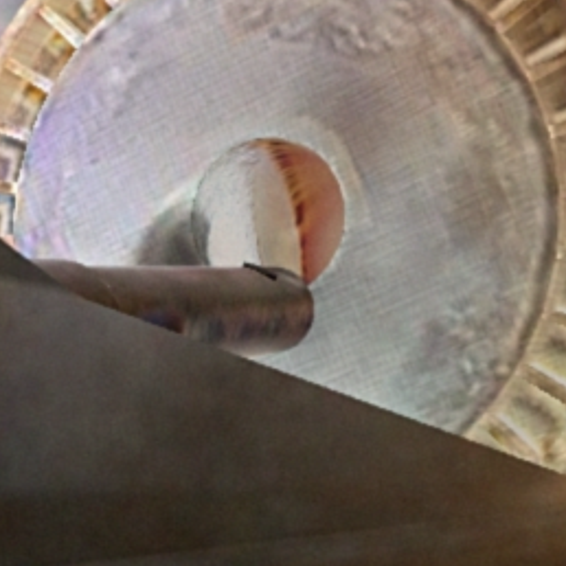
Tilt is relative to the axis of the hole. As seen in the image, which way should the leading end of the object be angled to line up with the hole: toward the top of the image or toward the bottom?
bottom
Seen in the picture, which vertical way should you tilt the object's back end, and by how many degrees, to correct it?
Up, 5°
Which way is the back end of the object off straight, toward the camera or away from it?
Toward the camera, by 2°.
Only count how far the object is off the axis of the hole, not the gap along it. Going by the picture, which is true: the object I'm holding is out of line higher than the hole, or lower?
lower
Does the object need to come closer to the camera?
No.
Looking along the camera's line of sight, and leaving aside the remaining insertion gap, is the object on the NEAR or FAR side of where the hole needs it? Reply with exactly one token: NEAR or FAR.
NEAR
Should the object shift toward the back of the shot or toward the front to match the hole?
Toward the back
